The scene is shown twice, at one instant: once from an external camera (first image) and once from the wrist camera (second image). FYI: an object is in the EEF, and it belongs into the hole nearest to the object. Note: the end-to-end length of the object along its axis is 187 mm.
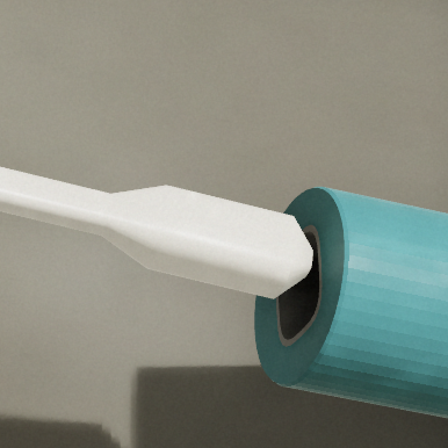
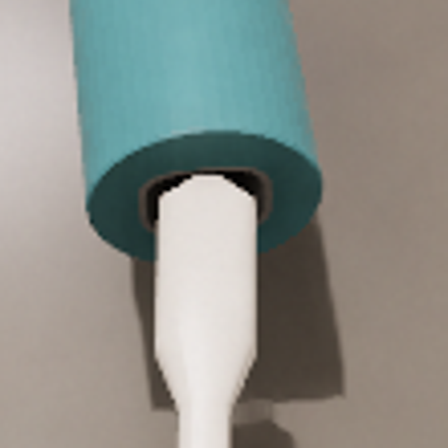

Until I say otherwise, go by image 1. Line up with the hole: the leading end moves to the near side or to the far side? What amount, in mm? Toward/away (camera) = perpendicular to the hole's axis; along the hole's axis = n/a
6 mm to the far side
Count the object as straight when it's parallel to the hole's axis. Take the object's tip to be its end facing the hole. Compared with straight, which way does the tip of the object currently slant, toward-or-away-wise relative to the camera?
Toward the camera
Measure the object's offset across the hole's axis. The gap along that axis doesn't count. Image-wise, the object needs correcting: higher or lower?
Lower
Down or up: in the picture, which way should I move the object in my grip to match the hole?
down
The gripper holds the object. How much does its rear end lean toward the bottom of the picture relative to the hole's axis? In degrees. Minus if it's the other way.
-2
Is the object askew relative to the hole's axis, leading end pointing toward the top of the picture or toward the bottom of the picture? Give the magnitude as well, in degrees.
2° down
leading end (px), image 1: [308, 263]
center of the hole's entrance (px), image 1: [298, 285]
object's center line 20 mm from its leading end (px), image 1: [182, 233]
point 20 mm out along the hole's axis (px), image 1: [179, 261]
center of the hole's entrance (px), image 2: [205, 202]
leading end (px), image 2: [207, 182]
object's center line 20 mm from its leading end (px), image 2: [205, 321]
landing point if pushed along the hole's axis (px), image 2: [206, 170]
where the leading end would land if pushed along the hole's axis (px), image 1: [319, 265]
